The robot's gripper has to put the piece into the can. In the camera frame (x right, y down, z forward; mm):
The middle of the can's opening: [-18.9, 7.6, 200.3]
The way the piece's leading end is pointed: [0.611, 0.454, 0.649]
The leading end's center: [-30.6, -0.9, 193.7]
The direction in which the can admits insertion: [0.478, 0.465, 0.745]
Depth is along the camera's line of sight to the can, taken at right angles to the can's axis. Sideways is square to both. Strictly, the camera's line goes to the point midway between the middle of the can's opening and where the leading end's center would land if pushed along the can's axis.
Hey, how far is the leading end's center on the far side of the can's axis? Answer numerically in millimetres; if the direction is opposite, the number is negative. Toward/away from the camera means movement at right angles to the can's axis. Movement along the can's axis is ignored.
6
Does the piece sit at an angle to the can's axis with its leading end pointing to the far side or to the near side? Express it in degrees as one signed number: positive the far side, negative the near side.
-8
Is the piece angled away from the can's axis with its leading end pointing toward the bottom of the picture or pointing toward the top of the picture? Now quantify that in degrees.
5 degrees up
